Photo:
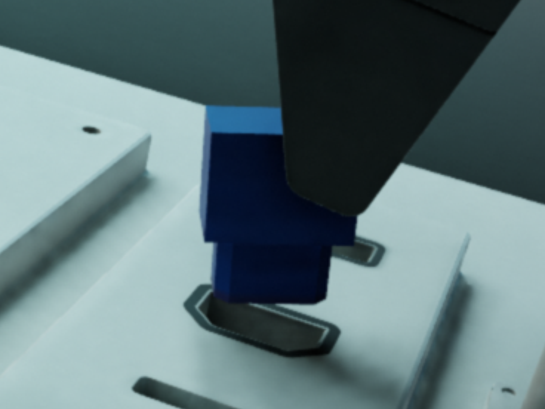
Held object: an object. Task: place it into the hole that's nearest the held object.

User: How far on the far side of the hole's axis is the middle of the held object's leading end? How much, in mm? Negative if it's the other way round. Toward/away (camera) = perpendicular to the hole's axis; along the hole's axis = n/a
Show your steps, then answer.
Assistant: Bottom at (268, 292), hole at (259, 322)
Gap along the axis ≈ 5.4 mm
Pushed straight in, it lands at (260, 323)
Its miss has a component of 0.4 px nearer to the camera
Scale that way ≈ 3.1 px/mm
Offset = 0.4 / 3.1 = 0.1 mm
Answer: -0.1

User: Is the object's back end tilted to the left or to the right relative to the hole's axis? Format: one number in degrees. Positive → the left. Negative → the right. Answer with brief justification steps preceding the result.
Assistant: Bottom at (268, 292)
20 mm back along its center line: (280, 163)
If it were straight, that would be at (299, 167)
The difference has a component of 19.9 px to the left
At about 7.16 px/mm, that's 19.9 / 7.16 = 2.8 mm
Its back end leans asin(2.8 / 20) = 8° that way, so its bottom points to the right
Answer: +8

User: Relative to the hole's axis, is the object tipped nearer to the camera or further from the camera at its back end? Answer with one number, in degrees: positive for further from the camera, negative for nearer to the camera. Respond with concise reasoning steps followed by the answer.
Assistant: Bottom at (268, 292)
20 mm back along its center line: (280, 163)
If it were straight, that would be at (299, 167)
The difference has a component of 0.9 px further from the camera
At about 2.52 px/mm, that's 0.9 / 2.52 = 0.4 mm
Its back end leans asin(0.4 / 20) = 1° that way, so its bottom points nearer to the camera
Answer: +1

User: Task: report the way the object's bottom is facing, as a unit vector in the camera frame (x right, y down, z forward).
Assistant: [-0.03, 0.89, 0.46]
